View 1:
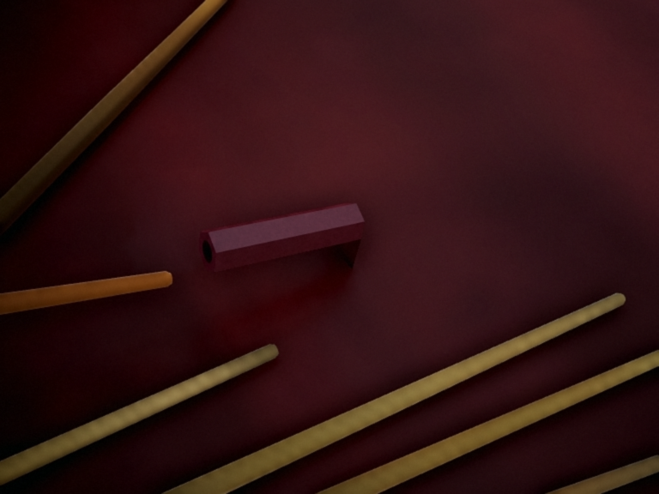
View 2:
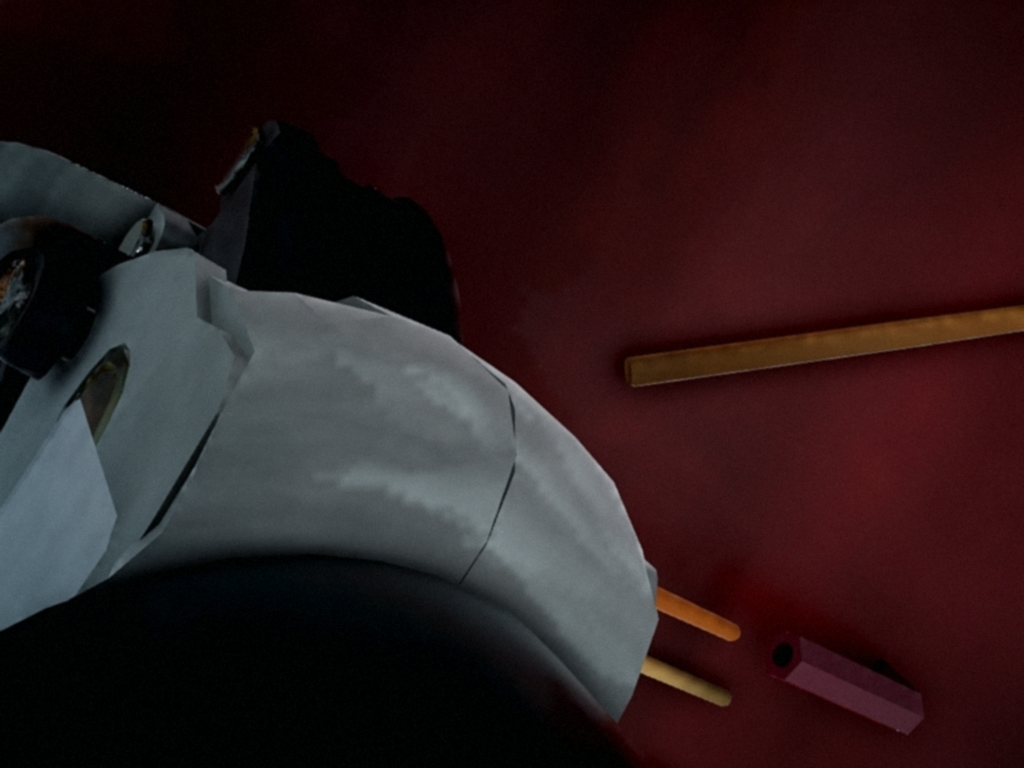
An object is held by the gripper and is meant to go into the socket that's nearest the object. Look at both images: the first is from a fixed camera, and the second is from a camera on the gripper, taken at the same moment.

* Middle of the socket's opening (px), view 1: [207, 251]
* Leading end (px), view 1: [170, 278]
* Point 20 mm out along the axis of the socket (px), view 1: [135, 266]
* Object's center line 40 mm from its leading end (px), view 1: [12, 302]
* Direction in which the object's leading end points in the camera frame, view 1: [0.82, -0.12, 0.55]
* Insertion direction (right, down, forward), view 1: [0.84, -0.19, 0.50]
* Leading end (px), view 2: [735, 633]
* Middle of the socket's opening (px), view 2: [782, 654]
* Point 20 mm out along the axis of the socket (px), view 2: [725, 628]
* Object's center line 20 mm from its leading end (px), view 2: [681, 609]
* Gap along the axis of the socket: 10.3 mm
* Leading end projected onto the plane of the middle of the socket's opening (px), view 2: [763, 646]
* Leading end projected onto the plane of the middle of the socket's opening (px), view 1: [205, 270]
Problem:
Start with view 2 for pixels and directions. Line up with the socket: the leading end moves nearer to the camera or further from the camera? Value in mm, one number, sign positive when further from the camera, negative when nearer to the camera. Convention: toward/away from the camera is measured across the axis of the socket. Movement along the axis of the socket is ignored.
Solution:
-6.6
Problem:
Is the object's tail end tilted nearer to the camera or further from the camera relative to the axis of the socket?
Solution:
Nearer
